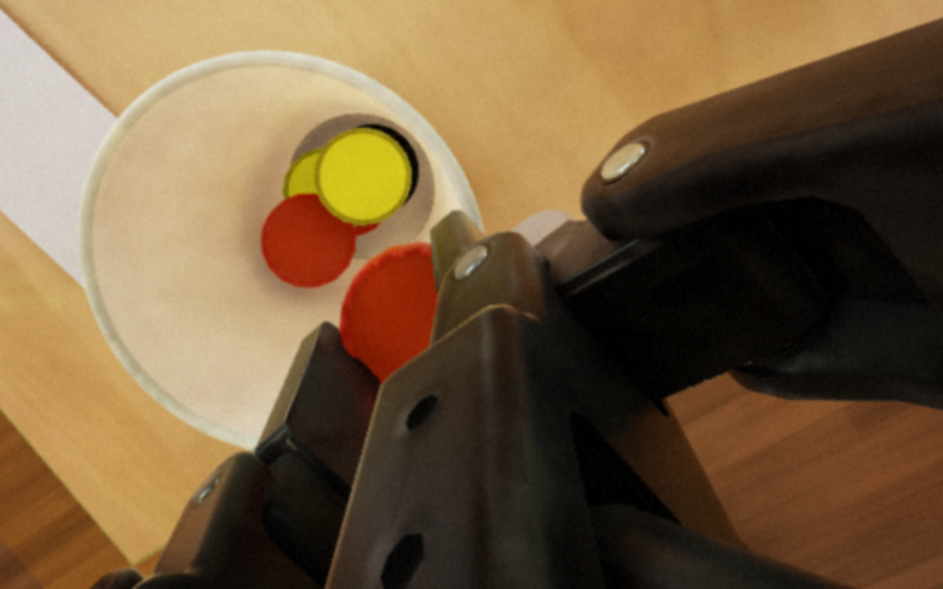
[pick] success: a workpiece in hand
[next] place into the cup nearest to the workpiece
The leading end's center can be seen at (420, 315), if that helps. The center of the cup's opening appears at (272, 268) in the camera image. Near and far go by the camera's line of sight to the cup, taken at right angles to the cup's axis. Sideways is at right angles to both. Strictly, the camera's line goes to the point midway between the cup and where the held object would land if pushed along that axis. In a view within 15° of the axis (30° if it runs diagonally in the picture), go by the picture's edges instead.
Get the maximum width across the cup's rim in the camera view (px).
400 px
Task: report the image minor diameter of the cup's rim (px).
363 px
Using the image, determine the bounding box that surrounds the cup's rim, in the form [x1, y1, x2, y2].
[87, 65, 473, 445]
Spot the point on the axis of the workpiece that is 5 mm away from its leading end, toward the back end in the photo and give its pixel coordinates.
(420, 325)
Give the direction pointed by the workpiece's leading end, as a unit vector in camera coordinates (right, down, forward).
[0.04, -0.17, 0.99]
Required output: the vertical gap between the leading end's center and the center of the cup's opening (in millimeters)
1.4 mm
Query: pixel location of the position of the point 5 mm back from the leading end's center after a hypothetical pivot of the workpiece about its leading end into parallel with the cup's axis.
(418, 326)
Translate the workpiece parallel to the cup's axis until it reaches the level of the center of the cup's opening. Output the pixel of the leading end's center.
(420, 312)
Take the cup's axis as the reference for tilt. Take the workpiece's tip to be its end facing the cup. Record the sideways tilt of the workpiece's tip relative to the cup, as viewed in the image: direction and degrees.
Left, 3°
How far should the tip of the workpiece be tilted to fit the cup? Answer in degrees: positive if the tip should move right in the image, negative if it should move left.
+3°
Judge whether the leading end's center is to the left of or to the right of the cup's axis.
right
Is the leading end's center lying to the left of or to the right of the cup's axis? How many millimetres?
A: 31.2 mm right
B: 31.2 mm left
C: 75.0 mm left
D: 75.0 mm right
A
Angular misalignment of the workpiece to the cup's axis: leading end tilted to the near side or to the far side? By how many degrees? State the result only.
far side, 3°
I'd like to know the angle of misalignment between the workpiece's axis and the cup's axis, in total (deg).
5°
